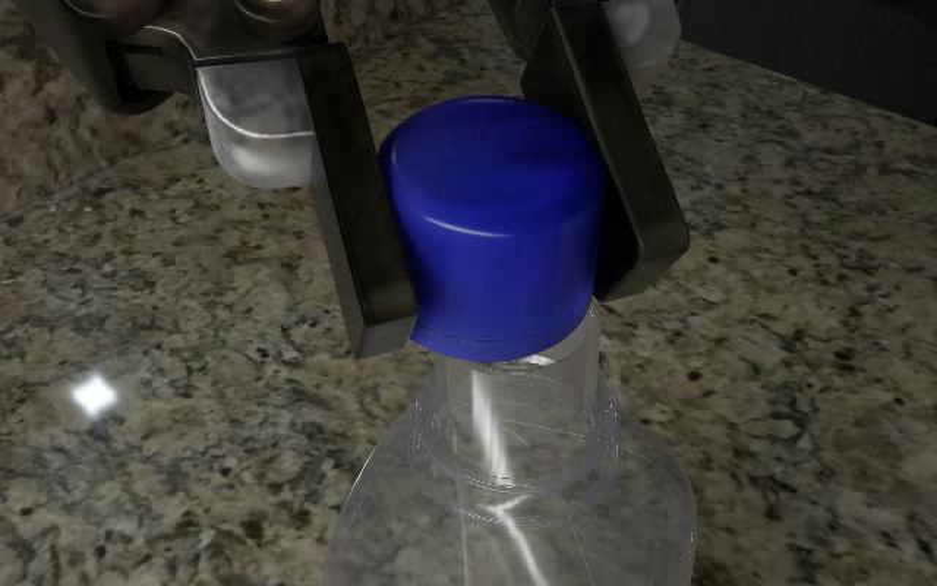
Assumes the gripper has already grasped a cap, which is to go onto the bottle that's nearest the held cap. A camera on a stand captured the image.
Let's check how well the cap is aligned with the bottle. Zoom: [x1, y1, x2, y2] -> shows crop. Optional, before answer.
[270, 60, 660, 450]
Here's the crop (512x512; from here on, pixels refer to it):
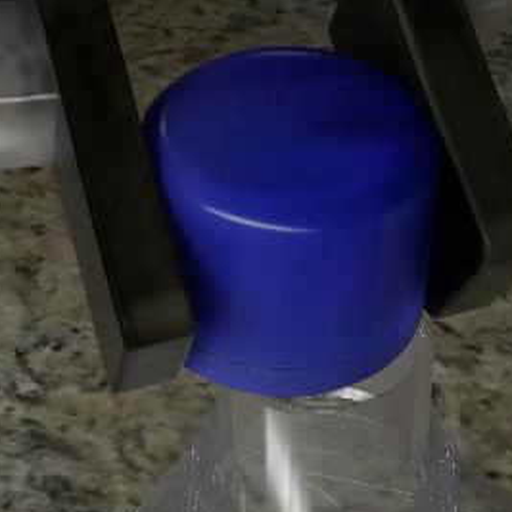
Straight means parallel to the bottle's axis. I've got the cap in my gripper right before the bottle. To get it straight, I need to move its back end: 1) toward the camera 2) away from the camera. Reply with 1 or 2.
2
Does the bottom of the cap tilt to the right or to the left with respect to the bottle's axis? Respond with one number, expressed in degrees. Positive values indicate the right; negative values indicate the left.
-2
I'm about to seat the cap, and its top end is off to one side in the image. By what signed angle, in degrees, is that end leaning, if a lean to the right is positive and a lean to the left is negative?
2°
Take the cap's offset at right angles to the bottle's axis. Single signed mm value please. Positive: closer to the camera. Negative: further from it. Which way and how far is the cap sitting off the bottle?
1
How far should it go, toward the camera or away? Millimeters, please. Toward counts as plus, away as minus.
-1 mm
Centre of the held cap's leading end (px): (282, 292)
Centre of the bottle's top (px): (323, 340)
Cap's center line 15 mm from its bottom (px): (286, 186)
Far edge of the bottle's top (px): (322, 271)
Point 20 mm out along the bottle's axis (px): (325, 194)
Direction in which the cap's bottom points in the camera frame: [-0.02, 0.71, 0.71]
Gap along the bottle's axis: 8 mm
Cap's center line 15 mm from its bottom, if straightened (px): (281, 177)
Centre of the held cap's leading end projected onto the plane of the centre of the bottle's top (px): (283, 348)
